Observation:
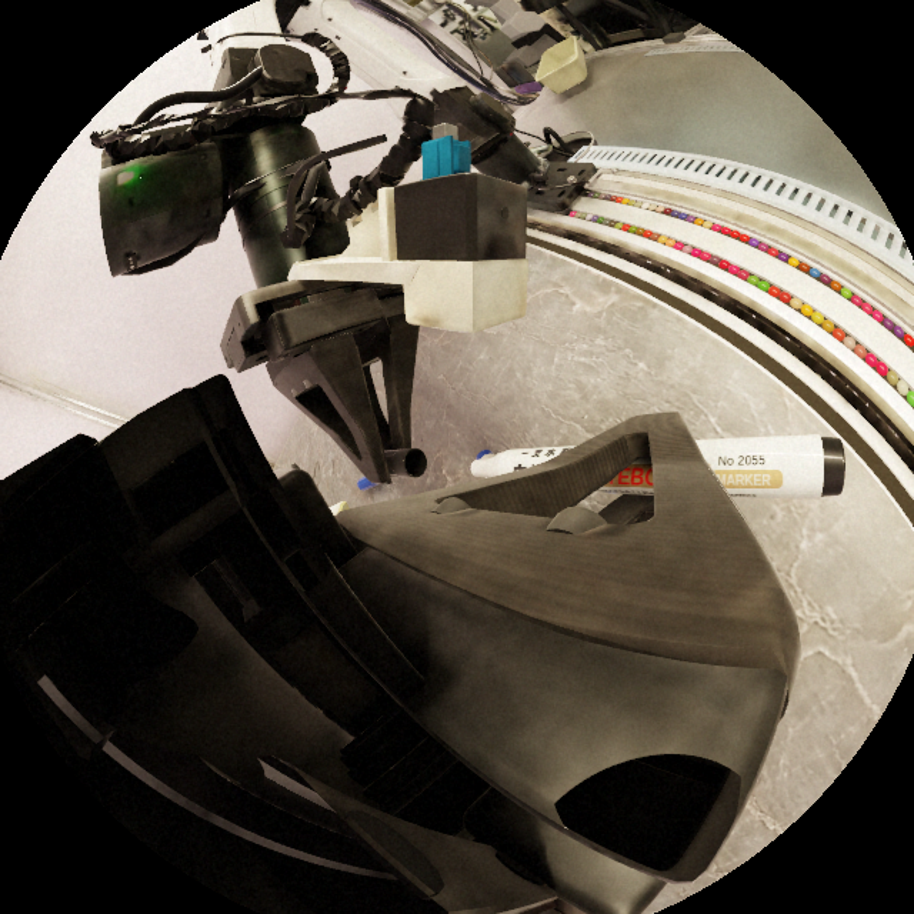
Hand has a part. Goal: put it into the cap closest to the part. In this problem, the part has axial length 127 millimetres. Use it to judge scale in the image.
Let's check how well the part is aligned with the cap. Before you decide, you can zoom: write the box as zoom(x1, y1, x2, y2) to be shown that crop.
zoom(370, 380, 530, 540)
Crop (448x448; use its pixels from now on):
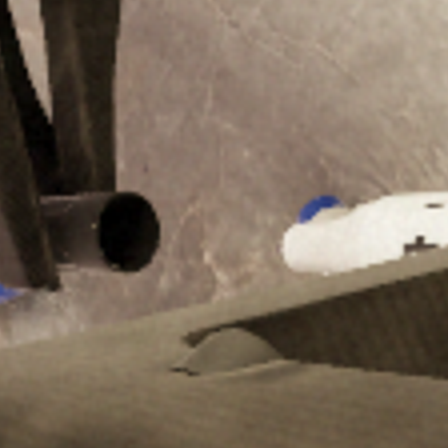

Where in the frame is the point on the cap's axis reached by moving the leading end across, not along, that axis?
[265, 230]

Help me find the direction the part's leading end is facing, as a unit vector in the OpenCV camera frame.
[-0.60, 0.02, 0.80]

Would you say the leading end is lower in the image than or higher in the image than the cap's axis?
Lower

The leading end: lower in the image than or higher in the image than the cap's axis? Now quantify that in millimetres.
2.6 mm lower

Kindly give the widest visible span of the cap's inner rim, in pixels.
73

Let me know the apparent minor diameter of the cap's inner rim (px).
57

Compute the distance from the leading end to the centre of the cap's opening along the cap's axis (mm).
32.3

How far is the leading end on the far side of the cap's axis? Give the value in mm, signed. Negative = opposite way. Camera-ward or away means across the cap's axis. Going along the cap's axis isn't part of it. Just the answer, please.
2.8

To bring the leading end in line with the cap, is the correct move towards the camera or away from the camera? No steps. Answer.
Towards

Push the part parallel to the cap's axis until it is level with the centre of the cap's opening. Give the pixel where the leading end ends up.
[141, 247]

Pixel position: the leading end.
[278, 247]

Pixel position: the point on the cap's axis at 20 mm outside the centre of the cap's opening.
[207, 231]

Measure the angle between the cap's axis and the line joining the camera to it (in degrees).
37

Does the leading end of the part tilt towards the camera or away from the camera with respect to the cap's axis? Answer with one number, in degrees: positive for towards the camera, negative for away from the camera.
-7

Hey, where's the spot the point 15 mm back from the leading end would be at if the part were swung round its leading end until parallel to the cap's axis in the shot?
[358, 247]

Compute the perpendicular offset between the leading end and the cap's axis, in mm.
3.8
